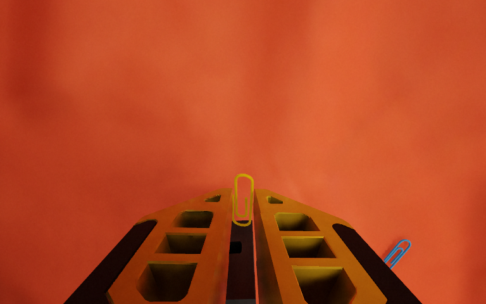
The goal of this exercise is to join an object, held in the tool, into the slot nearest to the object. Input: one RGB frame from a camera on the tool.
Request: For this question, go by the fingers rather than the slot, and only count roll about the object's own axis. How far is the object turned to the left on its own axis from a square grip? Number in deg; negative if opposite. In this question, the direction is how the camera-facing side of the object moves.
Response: 10
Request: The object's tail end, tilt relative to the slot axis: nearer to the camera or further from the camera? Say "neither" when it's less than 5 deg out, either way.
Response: neither
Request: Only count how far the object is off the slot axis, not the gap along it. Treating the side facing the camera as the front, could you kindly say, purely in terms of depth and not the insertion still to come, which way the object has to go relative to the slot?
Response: Toward the front
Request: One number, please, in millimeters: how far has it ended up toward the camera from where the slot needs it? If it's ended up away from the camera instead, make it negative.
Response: -1.1 mm
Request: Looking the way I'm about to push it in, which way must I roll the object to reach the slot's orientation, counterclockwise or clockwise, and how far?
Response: Counterclockwise, 10°.
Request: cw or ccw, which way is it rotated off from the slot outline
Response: cw
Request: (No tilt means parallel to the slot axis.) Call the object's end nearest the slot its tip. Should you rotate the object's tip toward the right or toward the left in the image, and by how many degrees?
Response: Toward the right, 3°
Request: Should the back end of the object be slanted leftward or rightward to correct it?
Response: It should be slanted leftward.
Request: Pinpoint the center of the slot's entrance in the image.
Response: (227, 247)
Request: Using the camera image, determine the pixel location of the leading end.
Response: (241, 225)
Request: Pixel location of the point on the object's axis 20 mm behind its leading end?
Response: (241, 198)
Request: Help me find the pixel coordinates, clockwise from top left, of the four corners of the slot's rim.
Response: (214, 242), (241, 241), (241, 253), (213, 254)
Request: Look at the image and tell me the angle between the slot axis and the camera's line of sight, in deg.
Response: 28 deg
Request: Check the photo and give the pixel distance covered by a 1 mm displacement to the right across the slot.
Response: 2.0
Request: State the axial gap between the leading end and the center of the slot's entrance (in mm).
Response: 15.7 mm
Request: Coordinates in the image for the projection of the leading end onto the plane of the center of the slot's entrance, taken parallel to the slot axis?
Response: (243, 242)
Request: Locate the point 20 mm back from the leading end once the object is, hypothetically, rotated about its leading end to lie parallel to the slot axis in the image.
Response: (238, 198)
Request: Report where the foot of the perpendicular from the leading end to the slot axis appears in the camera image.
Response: (224, 230)
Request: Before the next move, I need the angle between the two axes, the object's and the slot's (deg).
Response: 3 deg
